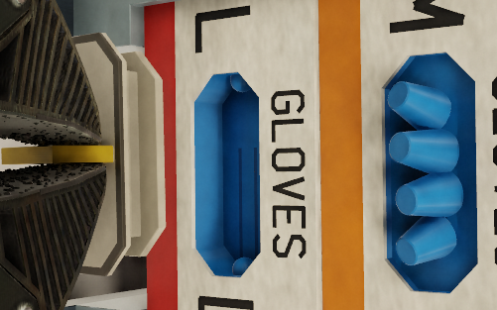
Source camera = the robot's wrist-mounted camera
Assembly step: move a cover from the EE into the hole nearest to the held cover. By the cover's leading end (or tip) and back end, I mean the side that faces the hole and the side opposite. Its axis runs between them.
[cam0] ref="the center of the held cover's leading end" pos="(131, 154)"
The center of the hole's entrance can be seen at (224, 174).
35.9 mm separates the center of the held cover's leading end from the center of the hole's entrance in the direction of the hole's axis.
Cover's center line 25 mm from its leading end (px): (41, 155)
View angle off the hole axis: 42 degrees
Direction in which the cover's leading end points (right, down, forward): [0.60, -0.02, 0.80]
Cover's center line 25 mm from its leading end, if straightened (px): (45, 153)
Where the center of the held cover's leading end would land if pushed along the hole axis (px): (229, 155)
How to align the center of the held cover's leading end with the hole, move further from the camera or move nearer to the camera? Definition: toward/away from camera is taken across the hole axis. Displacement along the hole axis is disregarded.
Further
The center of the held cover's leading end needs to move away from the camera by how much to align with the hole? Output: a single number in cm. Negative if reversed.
0.19
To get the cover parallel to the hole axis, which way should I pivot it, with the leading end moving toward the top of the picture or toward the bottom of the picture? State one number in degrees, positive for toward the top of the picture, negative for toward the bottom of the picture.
-1
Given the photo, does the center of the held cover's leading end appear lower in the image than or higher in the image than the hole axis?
Higher
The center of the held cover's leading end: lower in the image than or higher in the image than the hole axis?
Higher
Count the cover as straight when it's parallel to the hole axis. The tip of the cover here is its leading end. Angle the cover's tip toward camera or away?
away
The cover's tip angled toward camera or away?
toward
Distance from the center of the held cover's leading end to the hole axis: 0.57 cm
